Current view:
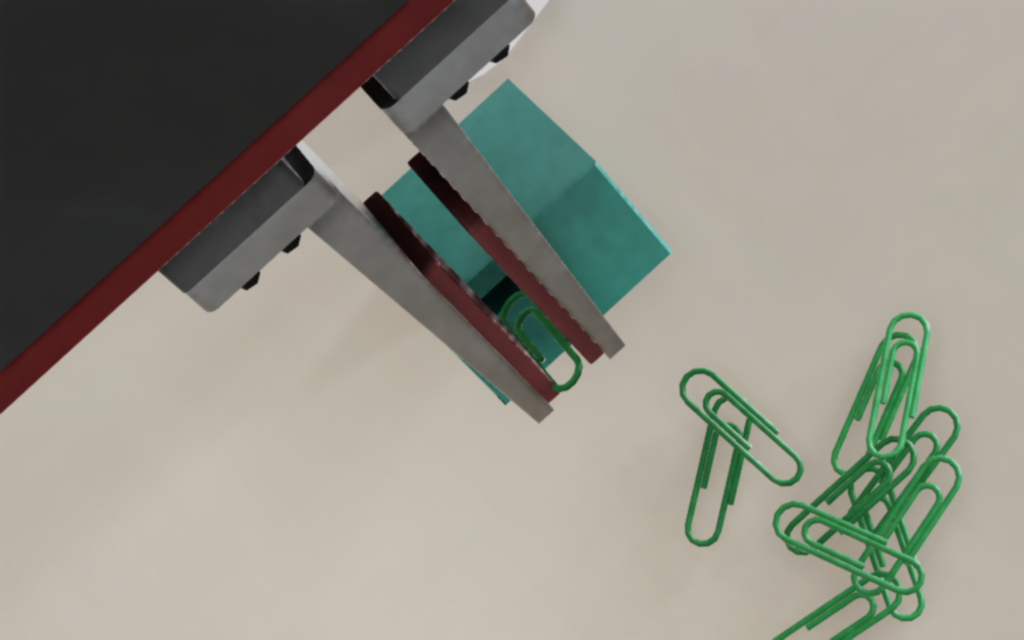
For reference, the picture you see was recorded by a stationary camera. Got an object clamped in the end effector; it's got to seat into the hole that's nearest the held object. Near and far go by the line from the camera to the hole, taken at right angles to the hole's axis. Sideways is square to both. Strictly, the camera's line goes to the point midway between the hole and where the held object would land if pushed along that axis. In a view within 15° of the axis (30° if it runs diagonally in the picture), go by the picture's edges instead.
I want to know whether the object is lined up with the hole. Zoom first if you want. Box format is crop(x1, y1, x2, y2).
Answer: crop(460, 250, 620, 410)
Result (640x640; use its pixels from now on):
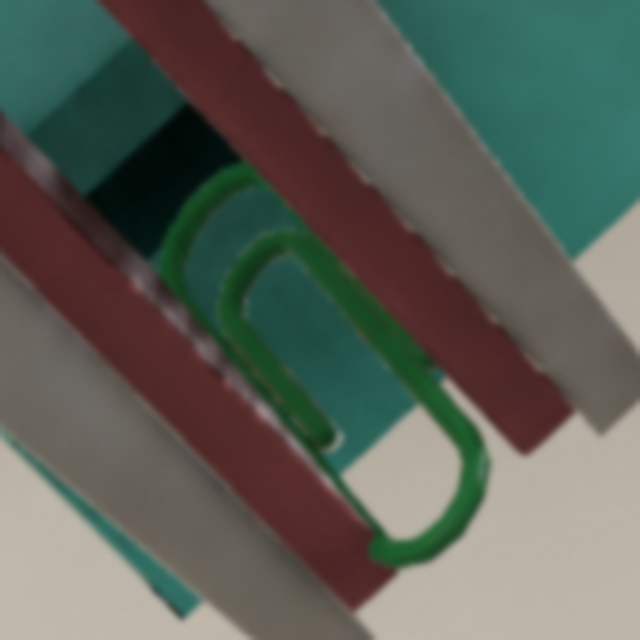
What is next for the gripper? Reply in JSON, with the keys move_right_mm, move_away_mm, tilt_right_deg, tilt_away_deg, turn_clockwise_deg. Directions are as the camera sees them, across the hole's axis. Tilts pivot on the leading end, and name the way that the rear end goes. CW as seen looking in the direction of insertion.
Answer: {"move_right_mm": -2.1, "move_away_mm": 0.1, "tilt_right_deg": 1, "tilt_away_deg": 2, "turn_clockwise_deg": 10}
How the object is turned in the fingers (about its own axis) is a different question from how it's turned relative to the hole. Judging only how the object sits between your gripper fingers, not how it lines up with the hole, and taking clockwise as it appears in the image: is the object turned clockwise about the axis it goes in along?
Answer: No
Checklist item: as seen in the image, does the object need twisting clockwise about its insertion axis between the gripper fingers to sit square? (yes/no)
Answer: Yes
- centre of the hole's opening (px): (137, 210)
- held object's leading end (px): (193, 201)
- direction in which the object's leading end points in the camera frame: [-0.38, -0.45, 0.81]
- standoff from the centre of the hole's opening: 2.4 mm
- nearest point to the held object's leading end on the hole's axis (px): (158, 234)
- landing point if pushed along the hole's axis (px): (171, 177)
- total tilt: 1.9°
